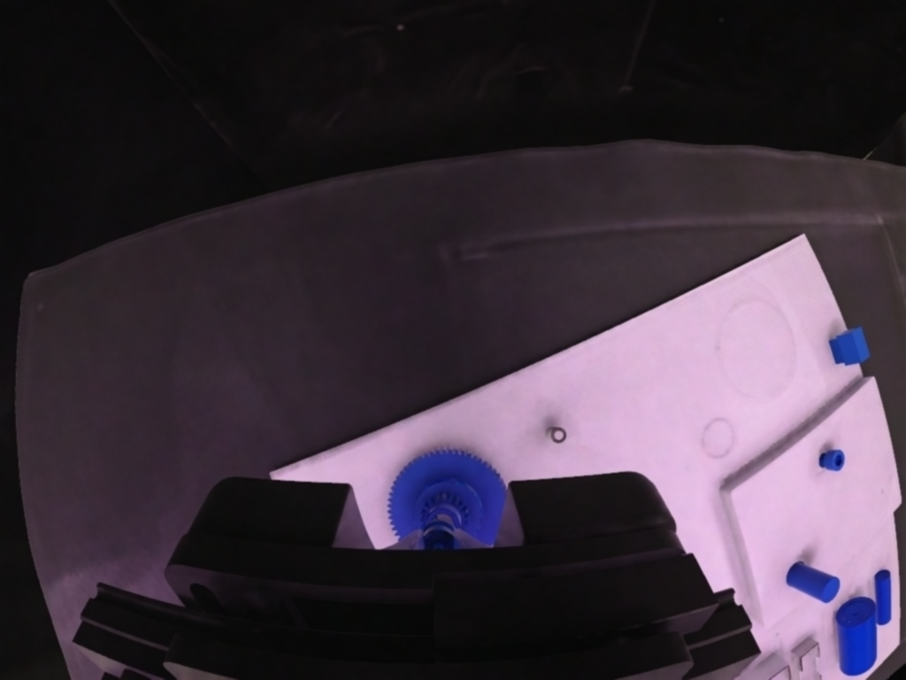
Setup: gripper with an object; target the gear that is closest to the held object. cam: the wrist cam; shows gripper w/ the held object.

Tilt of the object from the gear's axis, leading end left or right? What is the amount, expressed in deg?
Left, 5°
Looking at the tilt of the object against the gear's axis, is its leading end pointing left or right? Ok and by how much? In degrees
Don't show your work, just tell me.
Left, 5°
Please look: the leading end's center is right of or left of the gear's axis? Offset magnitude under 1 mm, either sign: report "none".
none
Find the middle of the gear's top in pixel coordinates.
[442, 525]
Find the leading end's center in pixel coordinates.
[439, 535]
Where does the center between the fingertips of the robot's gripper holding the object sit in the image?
[437, 537]
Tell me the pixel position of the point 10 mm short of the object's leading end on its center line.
[438, 542]
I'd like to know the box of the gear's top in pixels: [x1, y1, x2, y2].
[424, 508, 459, 542]
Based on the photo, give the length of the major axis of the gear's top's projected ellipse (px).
36 px
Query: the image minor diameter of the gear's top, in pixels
33 px
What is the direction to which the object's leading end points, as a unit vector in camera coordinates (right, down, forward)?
[-0.02, 0.16, 0.99]
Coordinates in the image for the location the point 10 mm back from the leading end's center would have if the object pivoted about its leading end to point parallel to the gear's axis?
[436, 542]
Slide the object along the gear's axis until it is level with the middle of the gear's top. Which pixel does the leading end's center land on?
[441, 527]
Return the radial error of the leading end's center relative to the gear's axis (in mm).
0.9 mm
